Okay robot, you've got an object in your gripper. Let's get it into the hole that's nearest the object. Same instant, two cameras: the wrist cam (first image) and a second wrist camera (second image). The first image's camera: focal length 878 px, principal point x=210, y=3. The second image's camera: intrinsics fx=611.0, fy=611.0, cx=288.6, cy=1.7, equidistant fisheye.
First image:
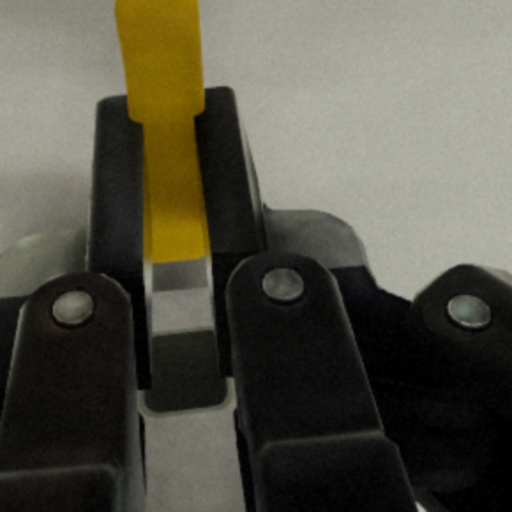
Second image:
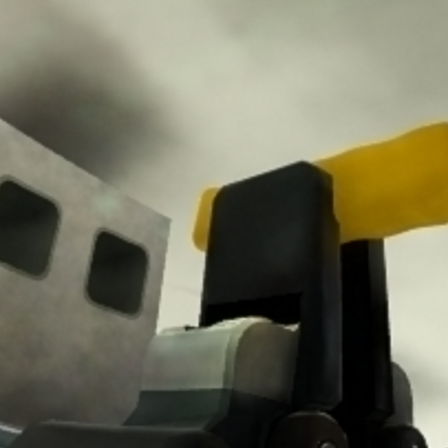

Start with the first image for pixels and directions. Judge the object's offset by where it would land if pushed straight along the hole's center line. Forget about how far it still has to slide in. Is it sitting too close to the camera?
No
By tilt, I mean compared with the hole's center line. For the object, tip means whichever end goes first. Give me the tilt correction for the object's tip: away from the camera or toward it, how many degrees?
Toward the camera, 3°
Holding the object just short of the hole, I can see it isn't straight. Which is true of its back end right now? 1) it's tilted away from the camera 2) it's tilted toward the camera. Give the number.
2
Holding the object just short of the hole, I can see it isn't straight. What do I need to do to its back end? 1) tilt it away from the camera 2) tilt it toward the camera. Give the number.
1
